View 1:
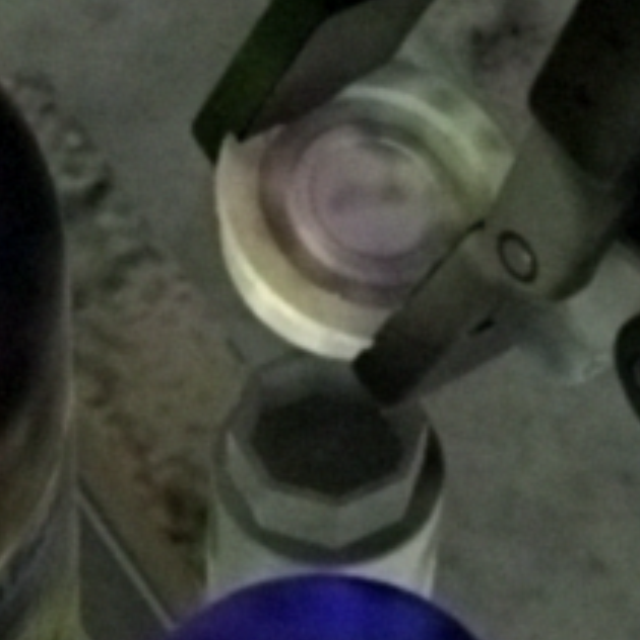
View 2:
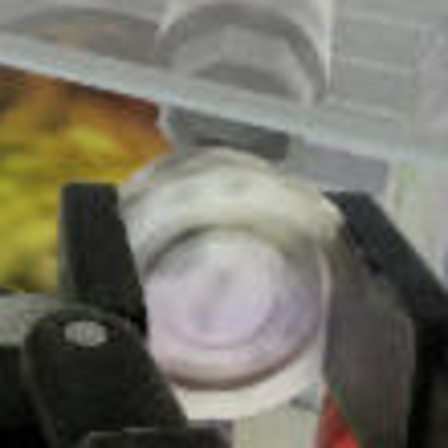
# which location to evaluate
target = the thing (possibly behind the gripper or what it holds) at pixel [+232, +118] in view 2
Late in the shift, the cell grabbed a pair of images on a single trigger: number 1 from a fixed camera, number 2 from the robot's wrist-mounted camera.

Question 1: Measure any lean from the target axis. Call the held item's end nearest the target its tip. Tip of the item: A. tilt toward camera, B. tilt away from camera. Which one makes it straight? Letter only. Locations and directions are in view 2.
A
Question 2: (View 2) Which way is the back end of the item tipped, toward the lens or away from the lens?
Toward the lens
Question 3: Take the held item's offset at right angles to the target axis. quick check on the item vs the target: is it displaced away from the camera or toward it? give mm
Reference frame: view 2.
toward the camera, 0.8 mm
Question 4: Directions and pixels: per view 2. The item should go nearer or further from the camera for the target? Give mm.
Further, 0.8 mm.
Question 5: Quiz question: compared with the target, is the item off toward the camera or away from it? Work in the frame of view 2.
Toward it
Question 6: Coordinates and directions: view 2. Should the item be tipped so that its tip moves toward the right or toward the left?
Its tip should move toward the right.
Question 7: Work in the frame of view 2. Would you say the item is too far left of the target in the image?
Yes
